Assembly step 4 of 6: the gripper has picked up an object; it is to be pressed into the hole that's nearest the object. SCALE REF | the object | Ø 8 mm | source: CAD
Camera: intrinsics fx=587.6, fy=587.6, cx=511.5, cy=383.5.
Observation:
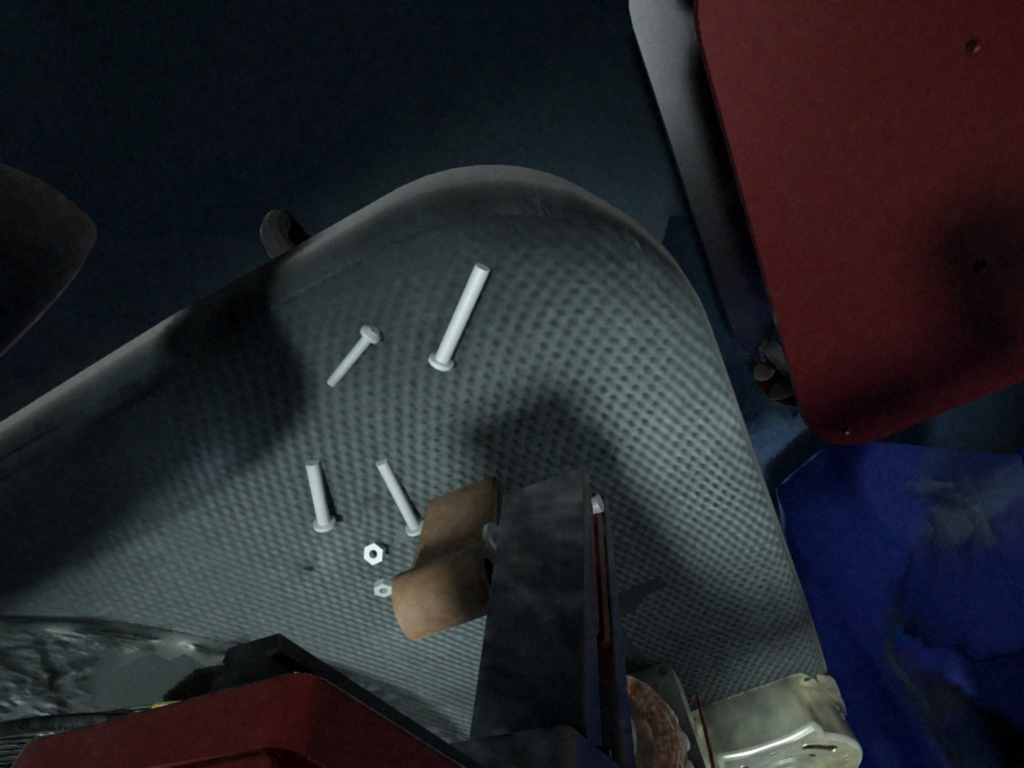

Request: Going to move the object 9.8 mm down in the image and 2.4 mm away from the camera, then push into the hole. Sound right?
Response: No. Tilt the object's tail end 3.2° up in the image and 12.7° away from the camera, pivoting on its leading end. Then make that move, and guide it straight in.
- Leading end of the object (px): [487, 538]
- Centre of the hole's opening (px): [491, 575]
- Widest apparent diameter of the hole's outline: 38 px
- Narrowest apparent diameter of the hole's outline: 11 px
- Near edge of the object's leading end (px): [480, 540]
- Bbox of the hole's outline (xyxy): [484, 557, 499, 593]
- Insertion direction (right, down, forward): [-0.91, 0.38, 0.15]
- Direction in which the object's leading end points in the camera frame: [-0.86, 0.36, 0.37]
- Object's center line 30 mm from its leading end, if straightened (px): [586, 501]
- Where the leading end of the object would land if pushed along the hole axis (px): [478, 542]
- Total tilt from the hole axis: 13.1°
